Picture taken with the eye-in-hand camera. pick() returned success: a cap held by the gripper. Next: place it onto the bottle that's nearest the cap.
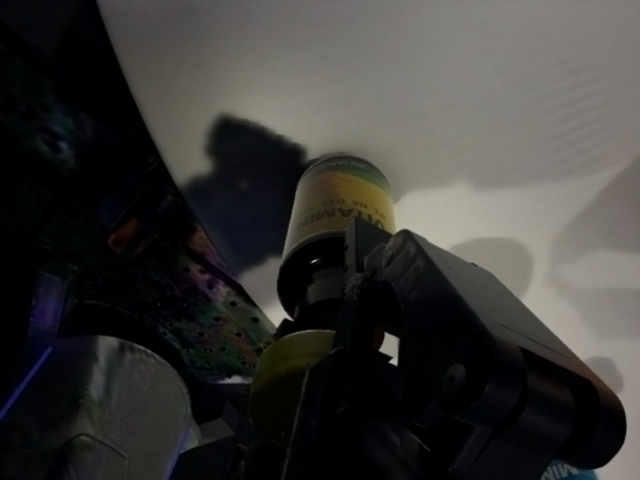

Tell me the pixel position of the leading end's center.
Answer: x=320, y=378
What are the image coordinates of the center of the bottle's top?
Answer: x=338, y=333
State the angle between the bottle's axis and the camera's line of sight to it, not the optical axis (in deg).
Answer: 43.3°
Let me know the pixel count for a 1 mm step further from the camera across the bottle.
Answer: 2.1
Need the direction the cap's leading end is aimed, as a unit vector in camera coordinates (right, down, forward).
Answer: [0.04, -0.54, 0.84]
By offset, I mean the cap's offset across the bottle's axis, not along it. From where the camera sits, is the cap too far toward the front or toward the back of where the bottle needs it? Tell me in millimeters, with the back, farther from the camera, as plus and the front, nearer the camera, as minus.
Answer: -5 mm
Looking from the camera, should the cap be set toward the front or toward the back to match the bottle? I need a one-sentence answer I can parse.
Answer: It should be set toward the back.
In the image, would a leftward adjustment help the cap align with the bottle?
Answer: No
